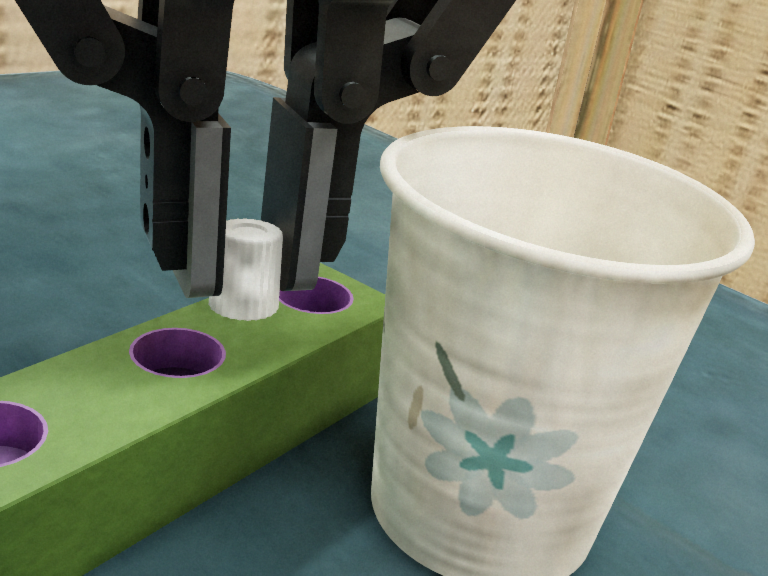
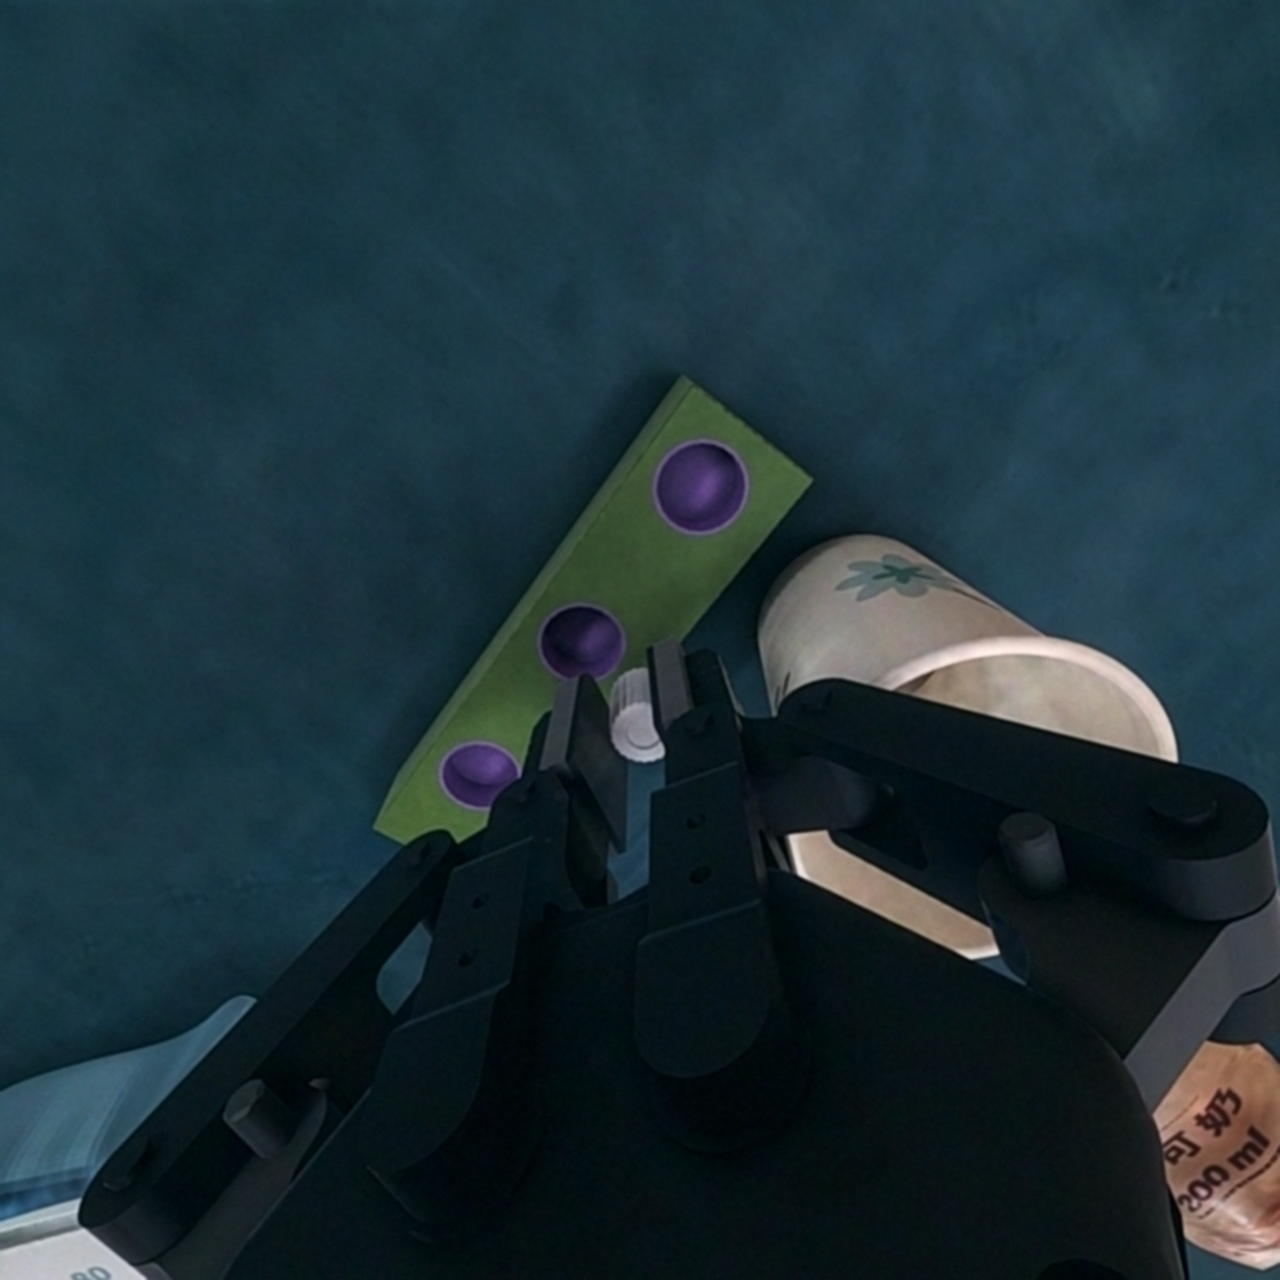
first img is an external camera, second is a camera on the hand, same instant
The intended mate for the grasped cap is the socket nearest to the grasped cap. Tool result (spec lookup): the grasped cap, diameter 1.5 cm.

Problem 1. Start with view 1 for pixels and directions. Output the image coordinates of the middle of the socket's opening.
[178, 351]
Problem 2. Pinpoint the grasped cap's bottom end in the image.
[243, 306]
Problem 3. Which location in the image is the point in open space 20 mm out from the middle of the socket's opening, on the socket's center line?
[183, 274]
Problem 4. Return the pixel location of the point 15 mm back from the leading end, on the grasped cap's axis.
[248, 242]
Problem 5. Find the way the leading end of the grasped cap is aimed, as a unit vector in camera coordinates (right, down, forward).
[-0.13, 0.91, 0.39]
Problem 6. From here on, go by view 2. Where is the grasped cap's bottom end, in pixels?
[642, 697]
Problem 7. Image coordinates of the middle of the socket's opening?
[581, 644]
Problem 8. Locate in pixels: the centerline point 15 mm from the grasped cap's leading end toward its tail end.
[643, 727]
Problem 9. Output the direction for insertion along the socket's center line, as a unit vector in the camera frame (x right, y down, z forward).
[-0.04, -0.41, 0.91]
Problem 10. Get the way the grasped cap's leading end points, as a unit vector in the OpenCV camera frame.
[-0.01, -0.35, 0.94]
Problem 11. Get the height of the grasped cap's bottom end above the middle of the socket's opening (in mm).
17 mm
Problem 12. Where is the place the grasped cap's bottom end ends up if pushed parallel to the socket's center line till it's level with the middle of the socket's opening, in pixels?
[640, 663]
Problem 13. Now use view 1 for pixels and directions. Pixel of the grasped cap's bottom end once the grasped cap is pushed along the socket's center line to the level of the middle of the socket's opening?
[236, 373]
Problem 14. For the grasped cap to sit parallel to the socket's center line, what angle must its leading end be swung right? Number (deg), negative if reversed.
-1.0
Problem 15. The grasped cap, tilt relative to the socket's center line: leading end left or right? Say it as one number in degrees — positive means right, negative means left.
1.0
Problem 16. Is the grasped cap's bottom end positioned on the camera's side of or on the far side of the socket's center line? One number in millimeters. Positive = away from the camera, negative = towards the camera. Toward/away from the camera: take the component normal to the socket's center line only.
-8
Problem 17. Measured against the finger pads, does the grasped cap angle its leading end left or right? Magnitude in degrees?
Left, 0.7°
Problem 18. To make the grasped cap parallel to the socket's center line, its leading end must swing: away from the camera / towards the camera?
Away
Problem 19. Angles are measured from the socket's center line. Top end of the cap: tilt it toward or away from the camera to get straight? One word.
toward
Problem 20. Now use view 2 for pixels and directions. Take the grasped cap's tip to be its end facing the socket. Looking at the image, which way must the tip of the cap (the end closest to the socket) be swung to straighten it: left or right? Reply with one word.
left
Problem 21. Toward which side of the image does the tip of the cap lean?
Right
